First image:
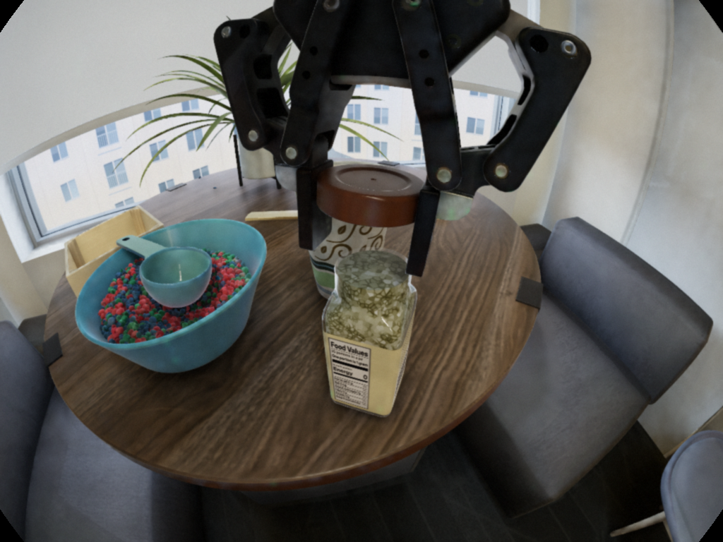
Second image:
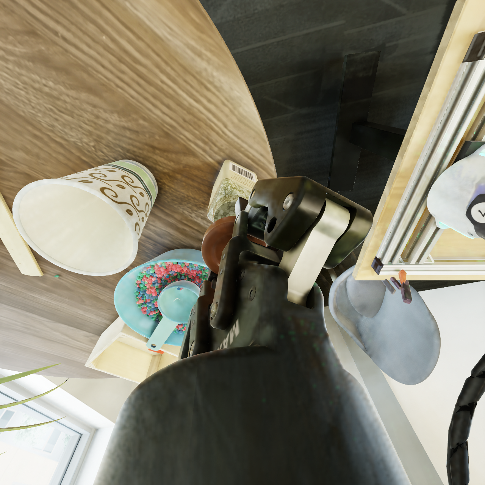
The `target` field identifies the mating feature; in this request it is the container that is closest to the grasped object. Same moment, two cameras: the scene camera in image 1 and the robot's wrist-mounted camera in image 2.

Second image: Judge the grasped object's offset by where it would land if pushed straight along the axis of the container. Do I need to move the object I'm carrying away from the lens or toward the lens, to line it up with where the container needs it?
I need to move it toward the lens.
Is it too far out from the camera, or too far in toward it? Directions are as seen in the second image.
Too far out from the camera, 2.1 mm.
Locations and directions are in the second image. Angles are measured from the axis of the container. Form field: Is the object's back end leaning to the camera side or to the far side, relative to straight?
The back end leans 5° to the camera side.
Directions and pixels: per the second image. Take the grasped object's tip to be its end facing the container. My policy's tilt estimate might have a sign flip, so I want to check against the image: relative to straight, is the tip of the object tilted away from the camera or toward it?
The tip is tilted away from the camera.
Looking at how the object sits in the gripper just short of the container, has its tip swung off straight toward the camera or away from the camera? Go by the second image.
Its tip has swung 5° away from the camera.
